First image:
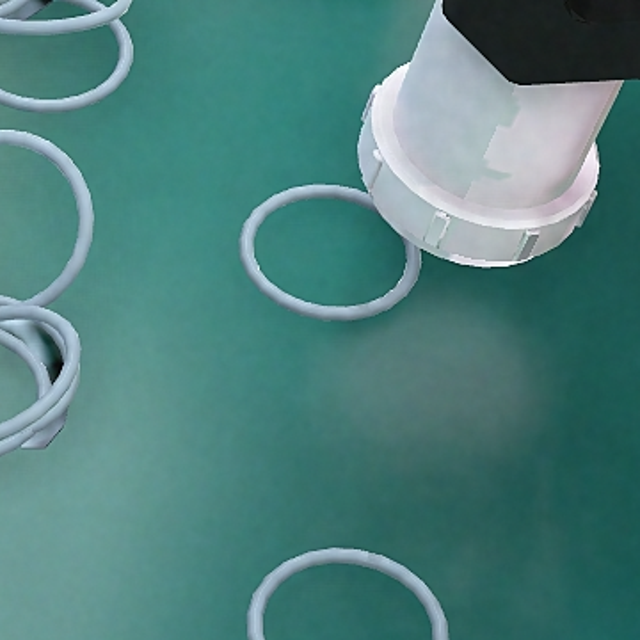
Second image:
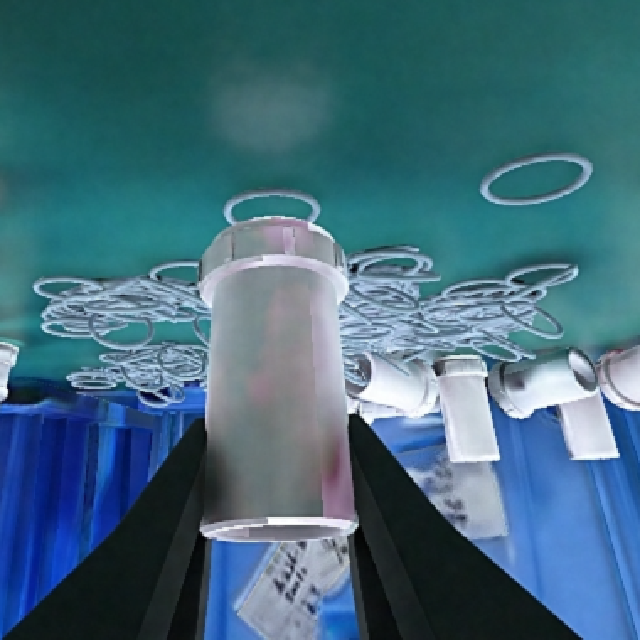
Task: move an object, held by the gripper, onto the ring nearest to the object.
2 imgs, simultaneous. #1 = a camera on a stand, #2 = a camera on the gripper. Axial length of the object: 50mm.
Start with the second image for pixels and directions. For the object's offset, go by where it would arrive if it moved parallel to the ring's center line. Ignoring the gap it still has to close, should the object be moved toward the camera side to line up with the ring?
No

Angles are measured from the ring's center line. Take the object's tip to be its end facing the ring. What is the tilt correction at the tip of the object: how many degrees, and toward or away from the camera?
8.9° toward the camera
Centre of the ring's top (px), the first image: (330, 246)
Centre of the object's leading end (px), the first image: (462, 191)
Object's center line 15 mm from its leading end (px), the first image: (498, 110)
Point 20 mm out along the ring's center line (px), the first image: (349, 138)
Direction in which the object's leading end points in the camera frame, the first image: [-0.20, 0.61, 0.77]
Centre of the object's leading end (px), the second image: (273, 249)
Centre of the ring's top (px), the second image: (271, 214)
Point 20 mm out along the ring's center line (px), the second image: (273, 293)
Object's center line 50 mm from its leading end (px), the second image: (279, 530)
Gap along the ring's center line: 15.1 mm
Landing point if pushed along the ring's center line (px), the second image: (271, 186)
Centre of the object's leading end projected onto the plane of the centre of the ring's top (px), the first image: (445, 271)

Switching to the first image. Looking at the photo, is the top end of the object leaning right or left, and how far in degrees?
Right, 8.9°
